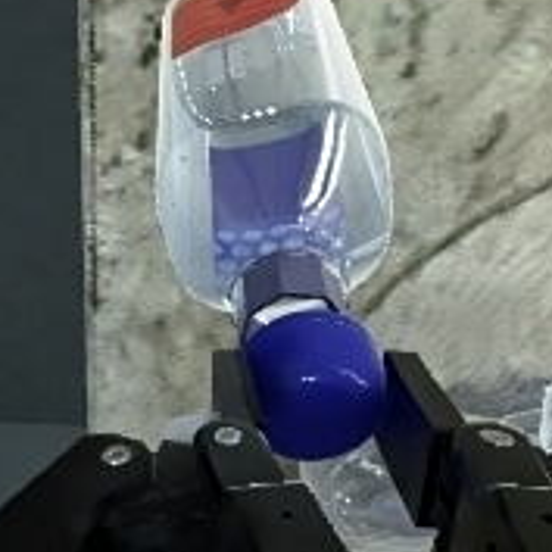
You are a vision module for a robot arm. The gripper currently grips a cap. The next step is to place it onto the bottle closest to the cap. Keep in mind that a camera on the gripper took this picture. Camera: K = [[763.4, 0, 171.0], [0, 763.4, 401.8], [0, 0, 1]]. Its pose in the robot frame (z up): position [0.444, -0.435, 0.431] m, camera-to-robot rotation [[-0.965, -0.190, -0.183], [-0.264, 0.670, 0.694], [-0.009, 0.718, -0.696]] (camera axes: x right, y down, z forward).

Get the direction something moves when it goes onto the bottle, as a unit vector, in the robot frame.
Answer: [0.00, 0.00, -1.00]
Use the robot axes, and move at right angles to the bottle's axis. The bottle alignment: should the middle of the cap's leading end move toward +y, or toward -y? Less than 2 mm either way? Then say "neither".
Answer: neither
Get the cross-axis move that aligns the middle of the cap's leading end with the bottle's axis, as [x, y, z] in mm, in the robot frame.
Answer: [1.7, 0.9, 0.0]
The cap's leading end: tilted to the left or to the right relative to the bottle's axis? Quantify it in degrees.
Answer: 0.9° left
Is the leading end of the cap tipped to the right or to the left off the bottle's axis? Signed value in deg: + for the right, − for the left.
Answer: -0.9
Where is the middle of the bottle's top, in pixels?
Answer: (293, 335)
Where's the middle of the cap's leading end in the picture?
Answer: (305, 358)
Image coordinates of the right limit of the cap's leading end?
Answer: (374, 346)
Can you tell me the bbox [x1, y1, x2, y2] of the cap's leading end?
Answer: [237, 305, 373, 405]
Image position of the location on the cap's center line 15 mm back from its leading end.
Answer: (314, 405)
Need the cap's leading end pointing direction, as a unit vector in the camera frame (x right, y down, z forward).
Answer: [-0.01, -0.72, 0.70]
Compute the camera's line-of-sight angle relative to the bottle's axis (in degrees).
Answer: 41.6
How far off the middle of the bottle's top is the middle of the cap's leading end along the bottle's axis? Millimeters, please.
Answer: 8.5 mm
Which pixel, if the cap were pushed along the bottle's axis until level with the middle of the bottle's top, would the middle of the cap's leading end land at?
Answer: (301, 334)
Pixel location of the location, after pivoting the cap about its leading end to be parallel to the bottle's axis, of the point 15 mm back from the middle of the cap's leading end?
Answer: (313, 405)
